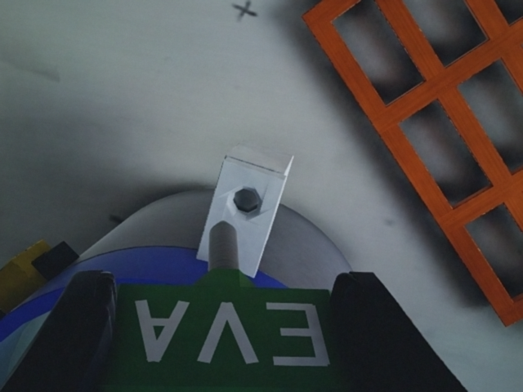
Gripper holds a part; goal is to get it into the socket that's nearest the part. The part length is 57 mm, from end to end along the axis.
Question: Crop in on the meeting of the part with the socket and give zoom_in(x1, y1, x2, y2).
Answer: zoom_in(100, 160, 310, 370)
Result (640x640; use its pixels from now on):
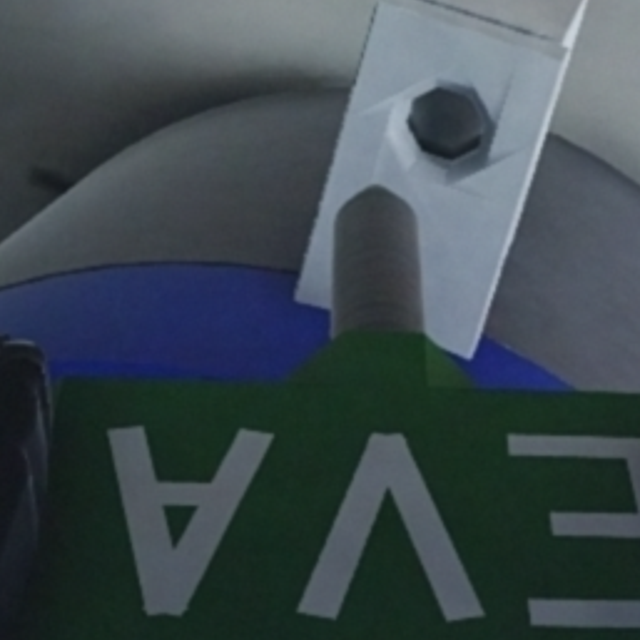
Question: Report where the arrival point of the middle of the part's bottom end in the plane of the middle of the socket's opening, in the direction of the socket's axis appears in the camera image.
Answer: [454, 83]
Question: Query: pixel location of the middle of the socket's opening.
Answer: [439, 131]
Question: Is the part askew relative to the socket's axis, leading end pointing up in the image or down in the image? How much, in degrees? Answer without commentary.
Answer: 10° up
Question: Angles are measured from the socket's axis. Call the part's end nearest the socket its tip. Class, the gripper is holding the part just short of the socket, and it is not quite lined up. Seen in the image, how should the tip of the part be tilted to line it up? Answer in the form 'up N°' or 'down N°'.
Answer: down 10°
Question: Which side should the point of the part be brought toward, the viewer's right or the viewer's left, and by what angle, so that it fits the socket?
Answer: The viewer's right, 12°
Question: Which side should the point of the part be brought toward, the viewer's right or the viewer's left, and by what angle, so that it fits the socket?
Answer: The viewer's right, 12°
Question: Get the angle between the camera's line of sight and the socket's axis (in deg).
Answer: 18
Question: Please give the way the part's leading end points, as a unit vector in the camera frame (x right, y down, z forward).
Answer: [-0.07, -0.42, 0.91]
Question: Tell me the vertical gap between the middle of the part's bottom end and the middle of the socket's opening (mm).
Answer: 35
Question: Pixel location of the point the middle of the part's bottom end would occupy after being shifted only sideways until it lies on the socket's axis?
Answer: [358, 255]
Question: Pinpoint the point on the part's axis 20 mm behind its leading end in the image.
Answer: [378, 344]
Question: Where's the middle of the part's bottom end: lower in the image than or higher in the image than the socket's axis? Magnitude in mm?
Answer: 5 mm higher
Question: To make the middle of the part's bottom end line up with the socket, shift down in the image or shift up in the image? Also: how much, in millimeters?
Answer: 5 mm down
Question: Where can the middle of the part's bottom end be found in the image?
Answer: [375, 196]
